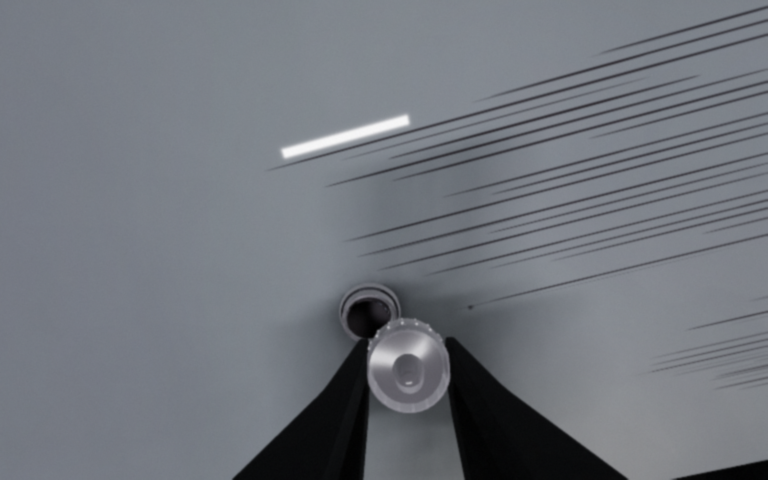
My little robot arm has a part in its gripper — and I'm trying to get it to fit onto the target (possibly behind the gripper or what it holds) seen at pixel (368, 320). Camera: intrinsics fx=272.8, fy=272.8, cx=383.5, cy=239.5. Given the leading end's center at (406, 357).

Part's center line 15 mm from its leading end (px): (408, 372)
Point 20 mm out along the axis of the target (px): (366, 348)
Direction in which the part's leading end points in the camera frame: [0.04, 0.10, 0.99]
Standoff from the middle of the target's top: 21.1 mm
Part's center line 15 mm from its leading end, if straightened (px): (411, 388)
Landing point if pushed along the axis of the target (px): (402, 326)

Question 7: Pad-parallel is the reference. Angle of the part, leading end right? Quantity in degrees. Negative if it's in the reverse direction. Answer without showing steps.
0

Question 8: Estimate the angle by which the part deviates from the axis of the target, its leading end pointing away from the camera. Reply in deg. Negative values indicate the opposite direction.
21

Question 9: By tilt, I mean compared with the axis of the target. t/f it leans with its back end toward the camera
true

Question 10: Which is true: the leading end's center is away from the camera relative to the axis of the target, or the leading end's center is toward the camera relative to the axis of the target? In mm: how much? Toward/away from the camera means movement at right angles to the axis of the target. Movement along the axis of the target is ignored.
4.2 mm away

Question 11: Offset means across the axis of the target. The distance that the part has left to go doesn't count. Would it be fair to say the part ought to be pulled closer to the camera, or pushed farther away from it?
pulled
